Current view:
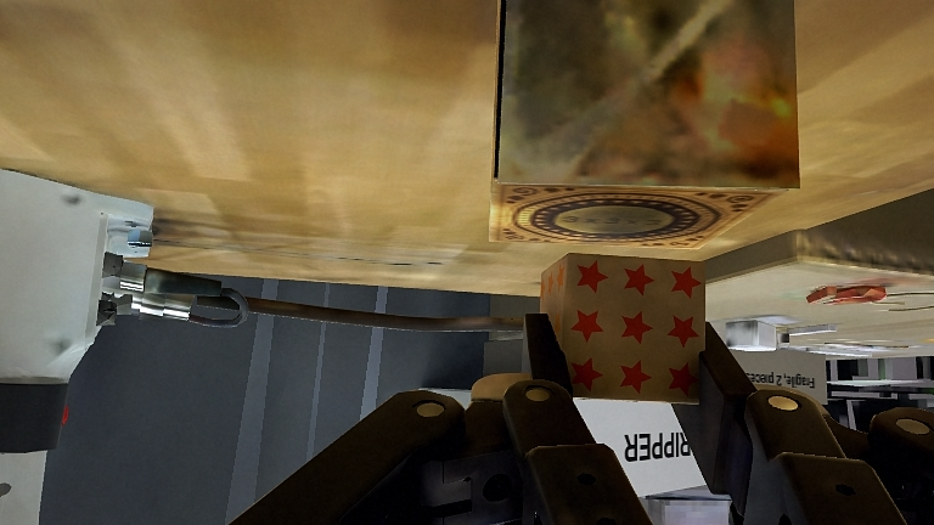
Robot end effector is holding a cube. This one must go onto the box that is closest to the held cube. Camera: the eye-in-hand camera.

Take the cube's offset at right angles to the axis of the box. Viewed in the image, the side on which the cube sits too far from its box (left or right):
Right
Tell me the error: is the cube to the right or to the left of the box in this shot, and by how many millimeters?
To the right, 1.0 millimeters
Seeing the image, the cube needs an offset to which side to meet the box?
The left
